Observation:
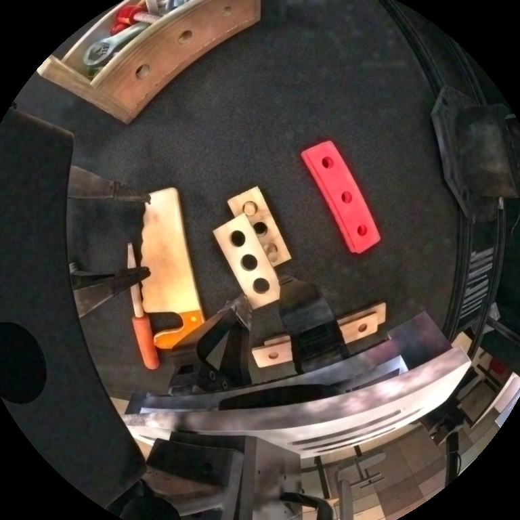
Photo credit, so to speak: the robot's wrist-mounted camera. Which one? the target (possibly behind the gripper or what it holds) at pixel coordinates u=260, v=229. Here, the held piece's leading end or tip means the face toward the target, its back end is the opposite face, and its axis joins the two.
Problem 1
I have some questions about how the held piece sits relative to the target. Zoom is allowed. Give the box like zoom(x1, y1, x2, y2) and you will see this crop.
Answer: zoom(130, 160, 380, 410)
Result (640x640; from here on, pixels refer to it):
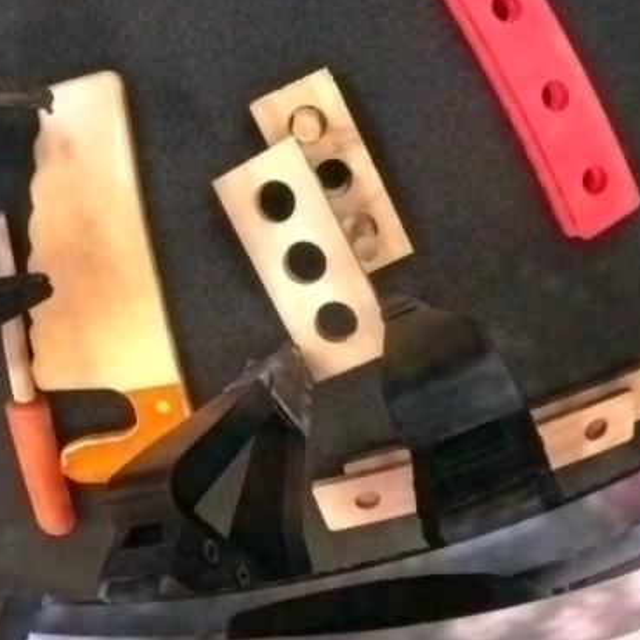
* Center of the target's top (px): (333, 179)
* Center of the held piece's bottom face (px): (308, 261)
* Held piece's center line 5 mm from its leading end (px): (304, 264)
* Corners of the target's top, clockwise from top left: (247, 105), (327, 66), (414, 251), (338, 287)
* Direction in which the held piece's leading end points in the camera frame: [0.18, -0.19, 0.97]
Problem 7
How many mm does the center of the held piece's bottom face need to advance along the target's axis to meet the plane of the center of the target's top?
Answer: Unclear from nearly end-on: roughly 19 to 37 mm. A side view would settle it.
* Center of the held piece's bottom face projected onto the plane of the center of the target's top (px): (309, 245)
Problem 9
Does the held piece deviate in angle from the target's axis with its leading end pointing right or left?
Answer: Right
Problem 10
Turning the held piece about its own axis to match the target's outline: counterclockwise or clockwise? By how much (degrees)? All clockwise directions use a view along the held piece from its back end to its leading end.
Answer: Clockwise, 2°
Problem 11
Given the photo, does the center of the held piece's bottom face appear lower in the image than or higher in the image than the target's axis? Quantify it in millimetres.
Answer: Lower, 22 mm
